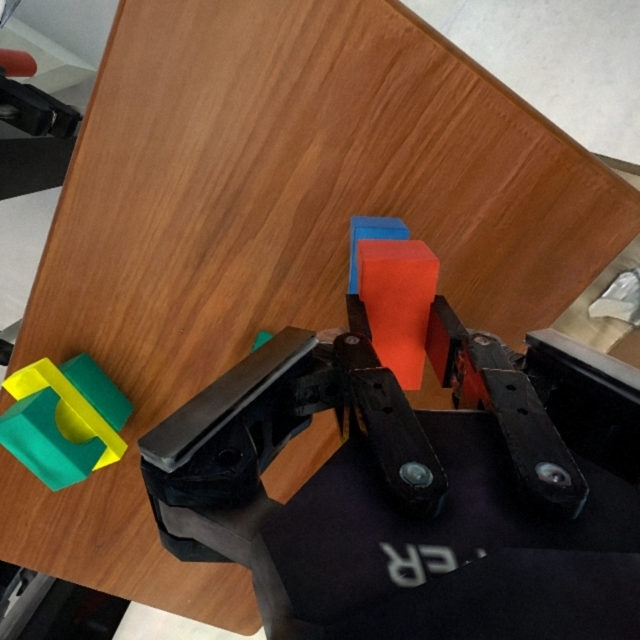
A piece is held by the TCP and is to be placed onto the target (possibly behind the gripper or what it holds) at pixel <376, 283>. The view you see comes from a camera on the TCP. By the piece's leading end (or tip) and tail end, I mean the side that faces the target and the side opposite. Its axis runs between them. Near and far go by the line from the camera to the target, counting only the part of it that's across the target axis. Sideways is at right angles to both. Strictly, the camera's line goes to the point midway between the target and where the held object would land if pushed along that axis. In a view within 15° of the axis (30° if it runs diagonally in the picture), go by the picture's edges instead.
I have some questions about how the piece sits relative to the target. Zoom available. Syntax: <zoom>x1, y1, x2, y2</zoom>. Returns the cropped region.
<zoom>240, 140, 460, 360</zoom>
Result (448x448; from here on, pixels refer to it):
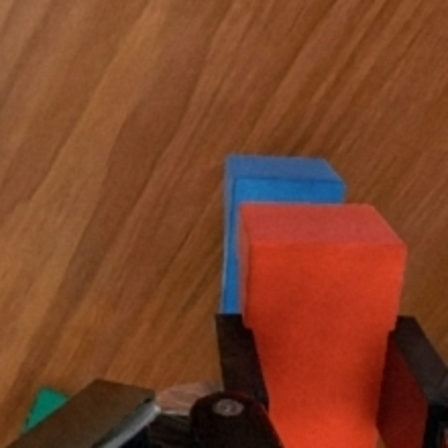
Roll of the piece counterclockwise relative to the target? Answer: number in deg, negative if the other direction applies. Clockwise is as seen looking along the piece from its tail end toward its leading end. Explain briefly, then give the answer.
Across its leading end, its midline runs from (230,327) to (356,330)
Matched to the target, that would run from (230,326) to (356,331)
So it's rolled about 1° counterclockwise
So: 1
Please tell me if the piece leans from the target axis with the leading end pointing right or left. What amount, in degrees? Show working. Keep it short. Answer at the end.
Leading end at (293,328)
20 mm back along its center line: (306,367)
If it were straight, that would be at (307,366)
The difference has a component of 1.1 px left
At about 4.81 px/mm, that's 1.1 / 4.81 = 0.2 mm
Its tail end leans asin(0.2 / 20) = 1° that way, so its leading end points right
So: Right, 1°
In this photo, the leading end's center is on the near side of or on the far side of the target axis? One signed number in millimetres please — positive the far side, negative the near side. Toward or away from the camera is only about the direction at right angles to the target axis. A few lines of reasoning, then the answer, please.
Leading end at (293,328), target at (278,291)
Gap along the axis ≈ 31.0 mm
Pushed straight on, it lands at (276,282)
Its miss has a component of 8.9 px to the near side
Scale that way ≈ 3.46 px/mm
Offset = 8.9 / 3.46 = 2.6 mm
So: -2.6
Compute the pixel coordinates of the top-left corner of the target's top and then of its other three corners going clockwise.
(233,177), (347,181), (318,392), (217,389)
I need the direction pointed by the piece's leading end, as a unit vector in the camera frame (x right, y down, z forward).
[0.01, -0.44, 0.90]
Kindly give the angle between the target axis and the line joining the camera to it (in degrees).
22°
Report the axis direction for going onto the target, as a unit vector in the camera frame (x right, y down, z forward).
[0.00, -0.44, 0.90]
